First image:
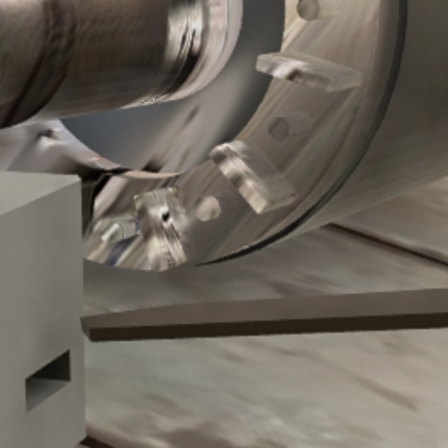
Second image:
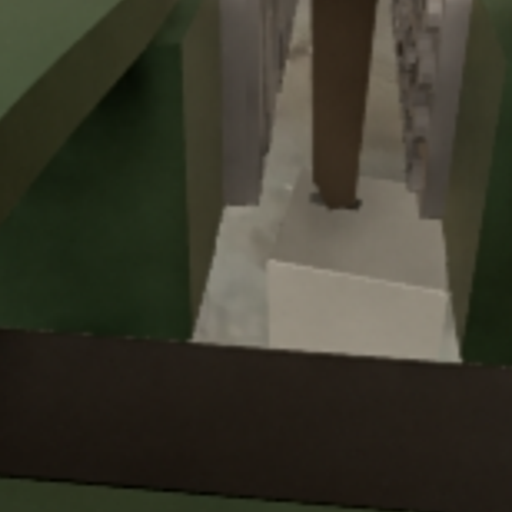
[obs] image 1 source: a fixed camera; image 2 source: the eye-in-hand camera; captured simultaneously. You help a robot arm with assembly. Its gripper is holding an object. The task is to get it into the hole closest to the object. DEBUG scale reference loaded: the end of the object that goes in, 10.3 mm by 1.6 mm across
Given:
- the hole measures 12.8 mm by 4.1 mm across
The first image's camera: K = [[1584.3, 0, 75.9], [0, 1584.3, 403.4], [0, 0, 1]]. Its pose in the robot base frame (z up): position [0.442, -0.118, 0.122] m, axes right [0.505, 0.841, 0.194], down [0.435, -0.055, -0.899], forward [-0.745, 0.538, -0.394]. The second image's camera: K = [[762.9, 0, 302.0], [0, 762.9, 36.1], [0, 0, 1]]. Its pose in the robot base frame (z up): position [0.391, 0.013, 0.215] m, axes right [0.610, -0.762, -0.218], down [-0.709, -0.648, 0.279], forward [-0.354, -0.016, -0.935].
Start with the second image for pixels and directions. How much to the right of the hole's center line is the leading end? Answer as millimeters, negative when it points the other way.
0
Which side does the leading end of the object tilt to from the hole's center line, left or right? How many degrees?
1 deg left
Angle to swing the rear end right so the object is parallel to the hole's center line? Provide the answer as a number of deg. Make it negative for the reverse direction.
-1
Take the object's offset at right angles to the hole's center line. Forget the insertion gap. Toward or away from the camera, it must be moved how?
Away from the camera
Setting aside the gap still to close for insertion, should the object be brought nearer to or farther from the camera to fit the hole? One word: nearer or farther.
farther
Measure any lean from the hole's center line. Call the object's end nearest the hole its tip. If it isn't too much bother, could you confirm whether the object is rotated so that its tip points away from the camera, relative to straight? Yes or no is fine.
Yes
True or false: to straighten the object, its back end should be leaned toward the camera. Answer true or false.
false
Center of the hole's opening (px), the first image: [48, 380]
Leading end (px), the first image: [77, 325]
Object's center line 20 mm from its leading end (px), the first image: [243, 317]
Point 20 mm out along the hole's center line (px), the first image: [212, 398]
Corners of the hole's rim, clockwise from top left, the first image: [24, 379], [70, 348], [70, 381], [26, 413]
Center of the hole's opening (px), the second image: [334, 201]
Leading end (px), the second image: [332, 209]
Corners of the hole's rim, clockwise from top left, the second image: [310, 191], [362, 199], [359, 211], [307, 202]
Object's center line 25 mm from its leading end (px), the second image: [336, 134]
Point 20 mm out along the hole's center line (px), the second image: [336, 135]
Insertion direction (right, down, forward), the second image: [0.00, 0.86, 0.51]
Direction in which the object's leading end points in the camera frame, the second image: [-0.01, 0.78, 0.63]
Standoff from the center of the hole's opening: 4 mm
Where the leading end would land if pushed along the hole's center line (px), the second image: [332, 222]
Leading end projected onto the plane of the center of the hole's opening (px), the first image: [44, 322]
